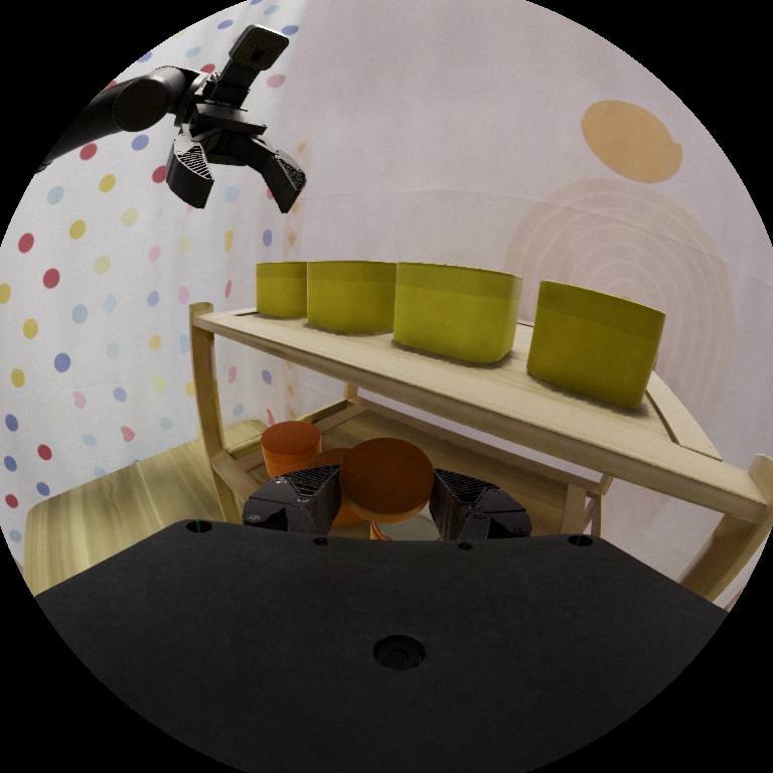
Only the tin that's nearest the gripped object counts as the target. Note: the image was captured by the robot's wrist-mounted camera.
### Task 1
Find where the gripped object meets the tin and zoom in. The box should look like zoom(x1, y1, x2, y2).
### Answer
zoom(300, 380, 530, 610)
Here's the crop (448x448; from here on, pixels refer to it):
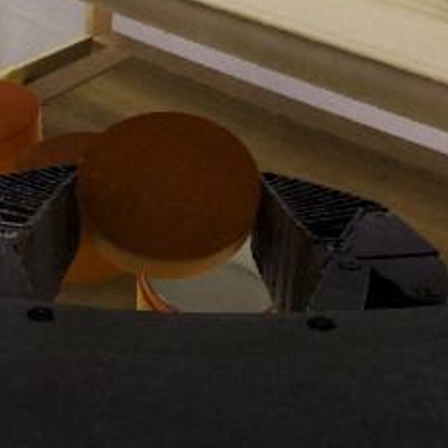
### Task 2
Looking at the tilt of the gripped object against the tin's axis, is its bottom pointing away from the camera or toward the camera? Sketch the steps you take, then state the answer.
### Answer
Bottom at x=167, y=200
10 mm back along its center line: x=169, y=181
If it were straight, that would be at x=169, y=174
The difference has a component of 5.8 px toward the camera
At about 2.27 px/mm, that's 5.8 / 2.27 = 2.6 mm
Its rear end leans asin(2.6 / 10) = 15° that way, so its bottom points away from the camera
So: away
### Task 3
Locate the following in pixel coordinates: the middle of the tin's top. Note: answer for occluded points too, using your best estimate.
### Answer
x=219, y=260
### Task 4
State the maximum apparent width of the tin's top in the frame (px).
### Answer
154 px
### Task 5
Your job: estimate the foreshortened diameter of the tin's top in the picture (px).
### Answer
112 px
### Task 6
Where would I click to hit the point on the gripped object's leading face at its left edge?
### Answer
x=81, y=187
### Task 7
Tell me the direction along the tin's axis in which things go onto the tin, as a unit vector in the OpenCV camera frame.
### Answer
[-0.06, 0.92, 0.39]
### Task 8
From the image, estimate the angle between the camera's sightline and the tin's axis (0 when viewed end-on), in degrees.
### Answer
42°
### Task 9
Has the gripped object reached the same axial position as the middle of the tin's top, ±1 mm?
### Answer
no
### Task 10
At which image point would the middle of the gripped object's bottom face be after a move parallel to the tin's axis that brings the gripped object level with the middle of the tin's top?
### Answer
x=163, y=258
